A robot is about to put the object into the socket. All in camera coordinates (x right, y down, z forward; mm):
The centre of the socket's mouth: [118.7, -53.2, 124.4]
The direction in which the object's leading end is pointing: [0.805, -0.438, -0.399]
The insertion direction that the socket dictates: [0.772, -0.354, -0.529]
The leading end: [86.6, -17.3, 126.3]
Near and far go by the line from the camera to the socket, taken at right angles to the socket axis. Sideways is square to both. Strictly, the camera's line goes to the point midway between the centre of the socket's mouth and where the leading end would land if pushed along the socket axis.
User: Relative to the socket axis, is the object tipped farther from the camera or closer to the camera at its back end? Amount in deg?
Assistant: Closer, 8°

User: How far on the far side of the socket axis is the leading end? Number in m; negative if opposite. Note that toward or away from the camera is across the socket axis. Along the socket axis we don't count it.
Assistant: -0.020

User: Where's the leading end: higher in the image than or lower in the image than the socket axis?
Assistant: Lower

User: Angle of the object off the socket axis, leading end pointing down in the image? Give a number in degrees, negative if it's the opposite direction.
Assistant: -4
